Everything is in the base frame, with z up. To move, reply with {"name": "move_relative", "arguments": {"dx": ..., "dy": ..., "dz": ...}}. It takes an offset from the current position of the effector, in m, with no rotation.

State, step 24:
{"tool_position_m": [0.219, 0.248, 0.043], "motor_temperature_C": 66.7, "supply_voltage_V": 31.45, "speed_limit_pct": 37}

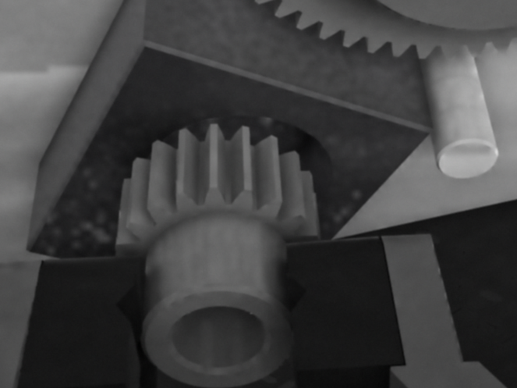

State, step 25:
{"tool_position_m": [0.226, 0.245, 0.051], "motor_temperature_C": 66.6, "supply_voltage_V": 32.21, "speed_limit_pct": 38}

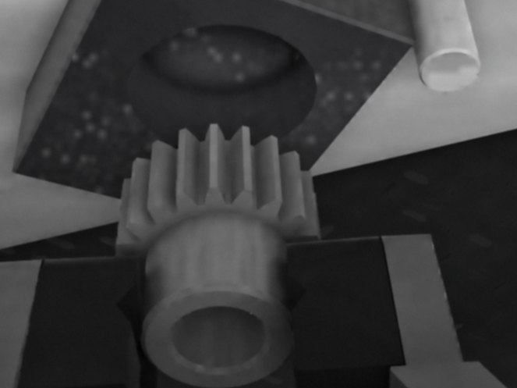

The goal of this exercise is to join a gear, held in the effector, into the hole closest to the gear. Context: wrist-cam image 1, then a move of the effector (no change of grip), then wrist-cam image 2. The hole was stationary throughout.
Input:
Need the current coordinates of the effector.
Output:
[0.226, 0.245, 0.051]
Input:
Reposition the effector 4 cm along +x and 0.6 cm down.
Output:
{"name": "move_relative", "arguments": {"dx": 0.040, "dy": 0.000, "dz": -0.006}}
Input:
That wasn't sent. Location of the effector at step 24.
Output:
[0.219, 0.248, 0.043]
